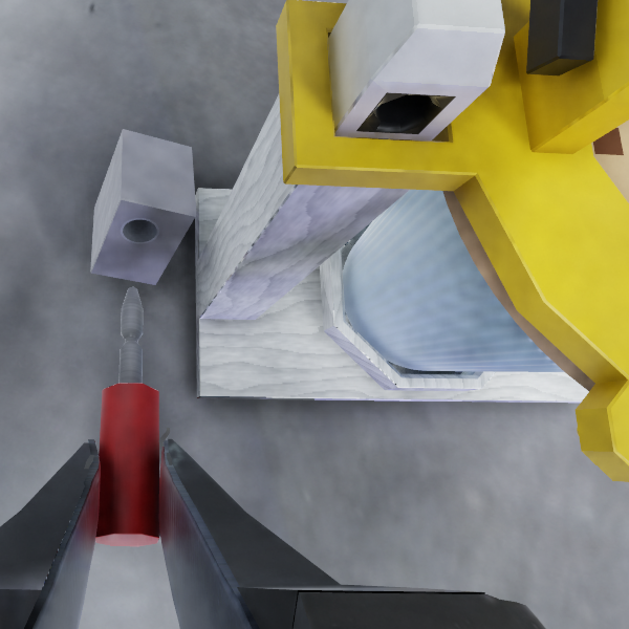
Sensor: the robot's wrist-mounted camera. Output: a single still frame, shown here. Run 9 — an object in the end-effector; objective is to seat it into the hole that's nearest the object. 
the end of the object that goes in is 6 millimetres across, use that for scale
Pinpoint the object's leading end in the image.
(132, 289)

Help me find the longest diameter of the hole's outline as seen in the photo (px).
34

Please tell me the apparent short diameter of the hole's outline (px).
23

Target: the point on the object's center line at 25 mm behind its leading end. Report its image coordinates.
(130, 368)

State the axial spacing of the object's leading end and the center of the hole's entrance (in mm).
18.8

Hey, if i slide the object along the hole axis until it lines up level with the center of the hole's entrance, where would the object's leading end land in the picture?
(133, 237)

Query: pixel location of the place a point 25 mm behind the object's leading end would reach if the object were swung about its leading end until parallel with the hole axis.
(131, 368)

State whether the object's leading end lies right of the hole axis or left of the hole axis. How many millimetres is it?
2.0 mm left

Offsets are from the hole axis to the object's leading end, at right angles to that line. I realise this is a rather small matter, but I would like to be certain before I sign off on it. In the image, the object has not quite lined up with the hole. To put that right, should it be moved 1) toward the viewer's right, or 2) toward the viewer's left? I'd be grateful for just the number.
1

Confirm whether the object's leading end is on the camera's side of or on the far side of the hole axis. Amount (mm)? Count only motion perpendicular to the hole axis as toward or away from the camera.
2.8 mm to the far side

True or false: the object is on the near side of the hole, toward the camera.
False
